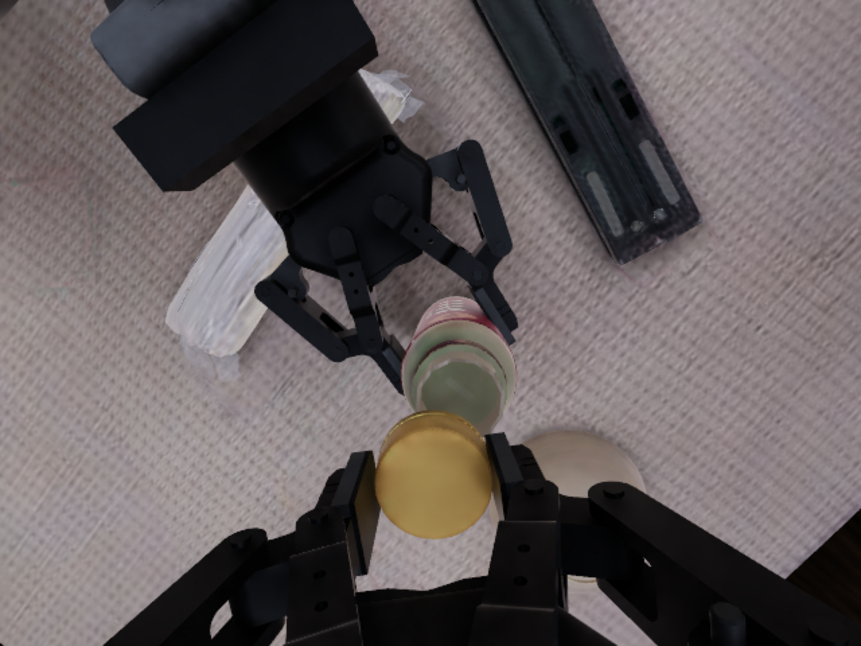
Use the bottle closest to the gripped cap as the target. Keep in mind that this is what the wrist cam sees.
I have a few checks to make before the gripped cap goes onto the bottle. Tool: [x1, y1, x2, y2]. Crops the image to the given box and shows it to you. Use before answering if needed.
[330, 290, 630, 590]
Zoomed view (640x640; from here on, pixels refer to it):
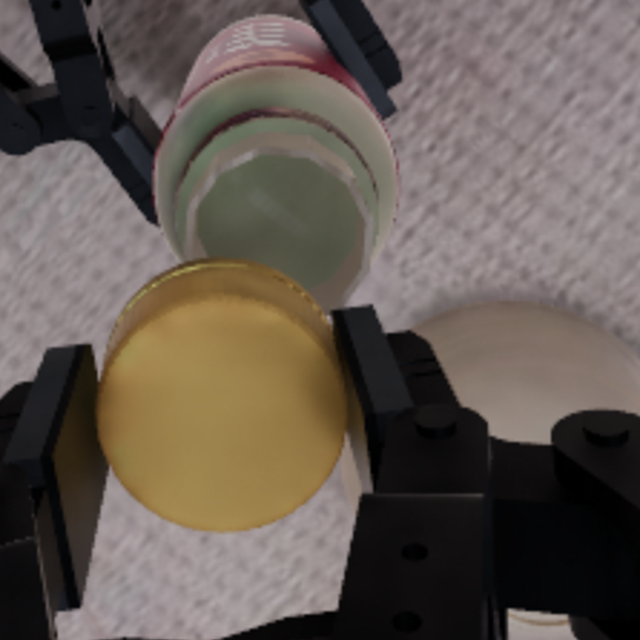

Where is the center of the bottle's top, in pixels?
(278, 240)

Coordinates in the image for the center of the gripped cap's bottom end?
(222, 369)

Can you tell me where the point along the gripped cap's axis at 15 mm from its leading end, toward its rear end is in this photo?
(222, 410)

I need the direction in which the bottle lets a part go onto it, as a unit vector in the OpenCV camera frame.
[0.04, -0.15, 0.99]

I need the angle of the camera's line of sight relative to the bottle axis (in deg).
17.8°

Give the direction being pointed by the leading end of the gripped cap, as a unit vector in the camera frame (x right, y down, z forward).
[0.01, -0.14, 0.99]

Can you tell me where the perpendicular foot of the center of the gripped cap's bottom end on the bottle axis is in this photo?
(280, 261)

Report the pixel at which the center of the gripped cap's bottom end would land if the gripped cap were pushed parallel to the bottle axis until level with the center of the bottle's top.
(224, 342)

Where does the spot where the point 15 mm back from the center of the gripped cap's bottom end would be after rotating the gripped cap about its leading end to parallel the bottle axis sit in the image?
(218, 411)

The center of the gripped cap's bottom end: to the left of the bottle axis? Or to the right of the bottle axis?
left

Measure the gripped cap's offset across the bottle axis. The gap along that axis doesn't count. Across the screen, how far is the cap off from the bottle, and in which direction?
9.5 mm to the left

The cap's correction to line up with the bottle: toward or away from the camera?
Toward

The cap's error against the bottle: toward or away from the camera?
Away

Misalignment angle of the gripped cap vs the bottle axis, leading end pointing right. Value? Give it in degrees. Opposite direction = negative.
-2.0
